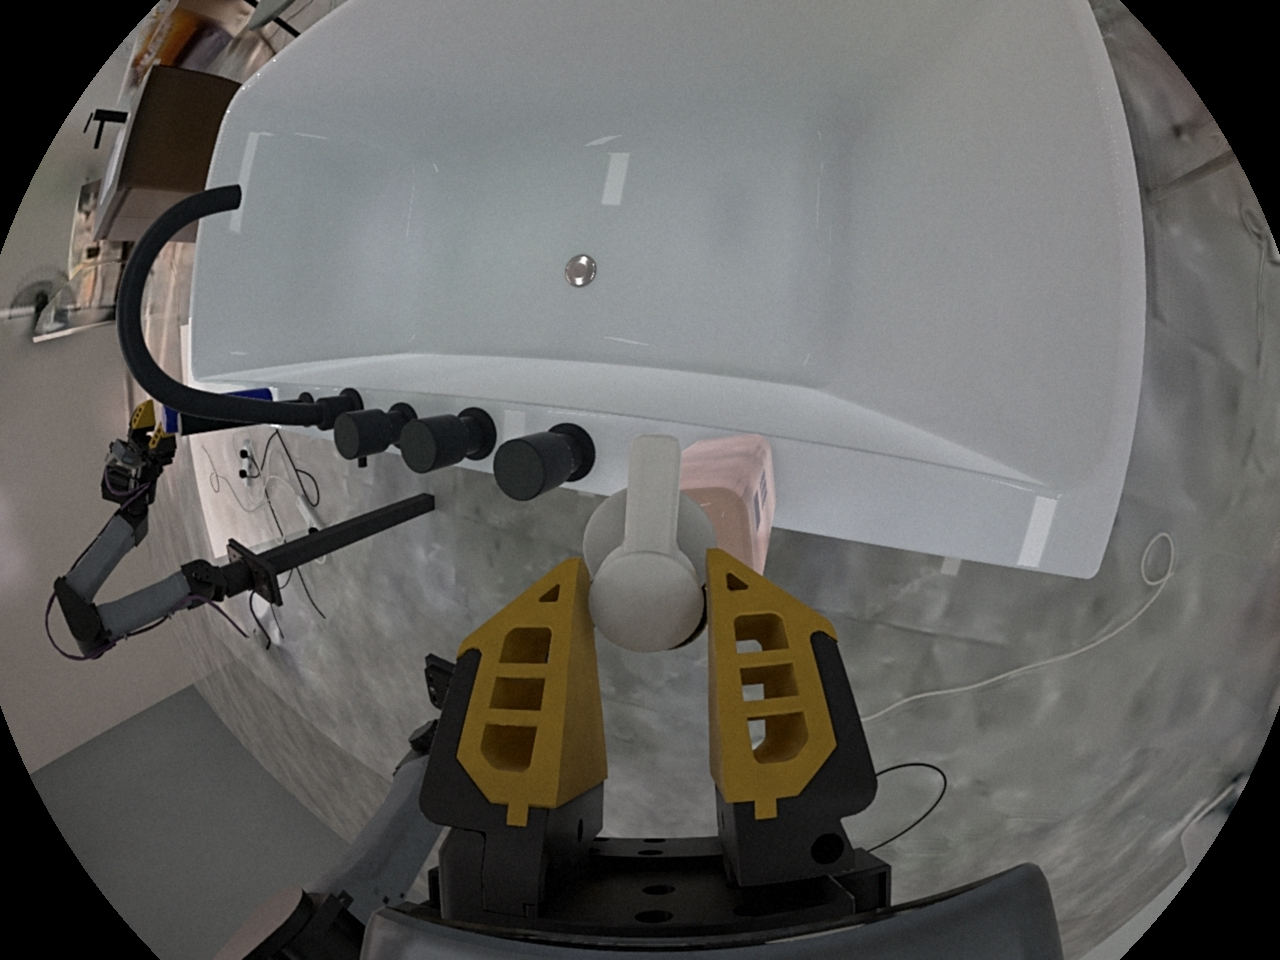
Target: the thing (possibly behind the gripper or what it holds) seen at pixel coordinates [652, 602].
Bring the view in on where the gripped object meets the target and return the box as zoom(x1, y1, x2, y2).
zoom(370, 300, 840, 770)
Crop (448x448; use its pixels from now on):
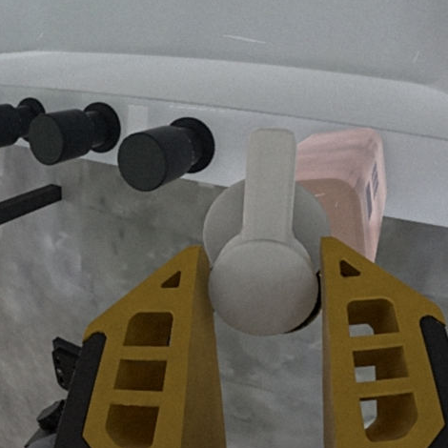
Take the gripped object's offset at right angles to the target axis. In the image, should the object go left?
Yes
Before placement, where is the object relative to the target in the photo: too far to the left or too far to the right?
It's too far to the right.
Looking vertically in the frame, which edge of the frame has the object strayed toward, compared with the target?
The top edge
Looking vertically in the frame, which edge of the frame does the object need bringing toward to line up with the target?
The bottom edge
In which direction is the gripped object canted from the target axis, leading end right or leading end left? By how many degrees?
Left, 15.9 degrees
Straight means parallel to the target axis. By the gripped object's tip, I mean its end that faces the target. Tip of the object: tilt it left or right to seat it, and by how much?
Right by 15.9°
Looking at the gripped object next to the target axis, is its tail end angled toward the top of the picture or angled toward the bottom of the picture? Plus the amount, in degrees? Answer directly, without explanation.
0.0 degrees
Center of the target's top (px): (269, 288)
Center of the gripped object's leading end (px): (266, 236)
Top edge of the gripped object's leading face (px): (267, 174)
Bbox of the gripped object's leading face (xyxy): [203, 174, 330, 292]
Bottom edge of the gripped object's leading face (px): (266, 292)
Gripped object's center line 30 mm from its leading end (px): (263, 277)
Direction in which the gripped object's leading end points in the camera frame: [0.05, -0.23, 0.97]
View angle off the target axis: 32.4 degrees
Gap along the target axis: 8.0 mm
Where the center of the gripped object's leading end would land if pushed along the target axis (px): (273, 228)
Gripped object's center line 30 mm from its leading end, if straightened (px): (233, 275)
